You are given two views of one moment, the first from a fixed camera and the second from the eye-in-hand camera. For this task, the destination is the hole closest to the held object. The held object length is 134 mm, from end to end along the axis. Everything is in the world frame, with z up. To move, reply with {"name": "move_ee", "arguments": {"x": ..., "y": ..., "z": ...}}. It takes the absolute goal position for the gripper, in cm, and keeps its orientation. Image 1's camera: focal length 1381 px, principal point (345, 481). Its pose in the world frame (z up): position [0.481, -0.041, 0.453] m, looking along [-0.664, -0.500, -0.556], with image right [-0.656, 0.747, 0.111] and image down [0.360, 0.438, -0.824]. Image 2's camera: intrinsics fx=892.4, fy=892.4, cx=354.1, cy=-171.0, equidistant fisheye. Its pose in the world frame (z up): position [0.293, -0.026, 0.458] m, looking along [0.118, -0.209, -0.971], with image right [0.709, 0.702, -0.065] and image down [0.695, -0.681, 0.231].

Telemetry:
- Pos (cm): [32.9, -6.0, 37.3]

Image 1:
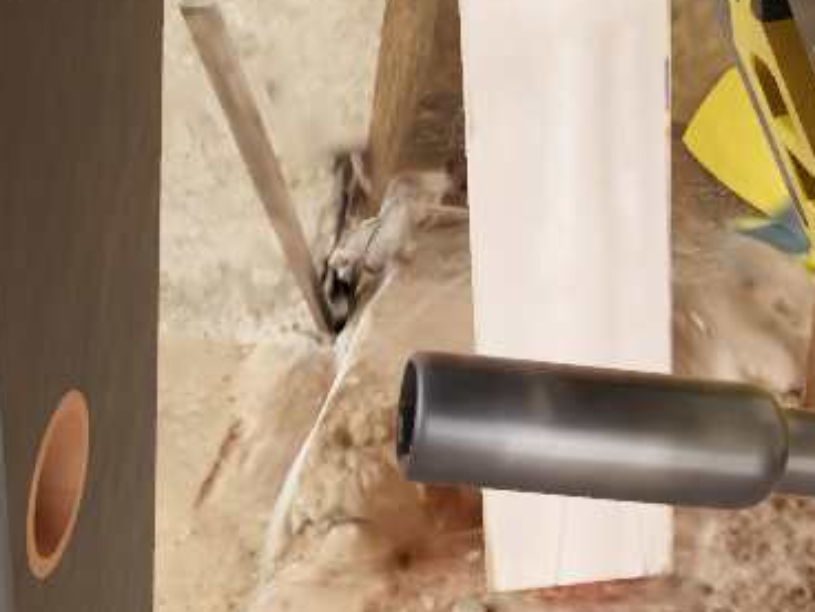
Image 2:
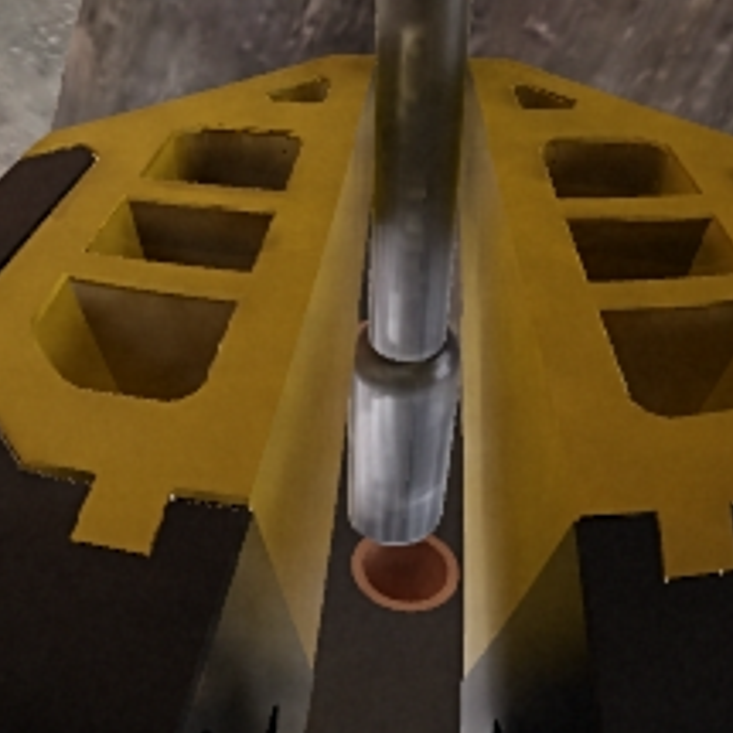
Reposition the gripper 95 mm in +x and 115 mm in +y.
{"name": "move_ee", "arguments": {"x": 42.4, "y": 5.5, "z": 37.3}}
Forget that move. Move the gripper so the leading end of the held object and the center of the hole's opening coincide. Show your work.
Now at [32.9, -6.0, 37.3]
Move by [2.7, -2.3, -0.9]
x: 32.9 + 2.7 = 35.6
y: -6.0 - 2.3 = -8.3
z: 37.3 - 0.9 = 36.4
Answer: {"name": "move_ee", "arguments": {"x": 35.6, "y": -8.3, "z": 36.4}}
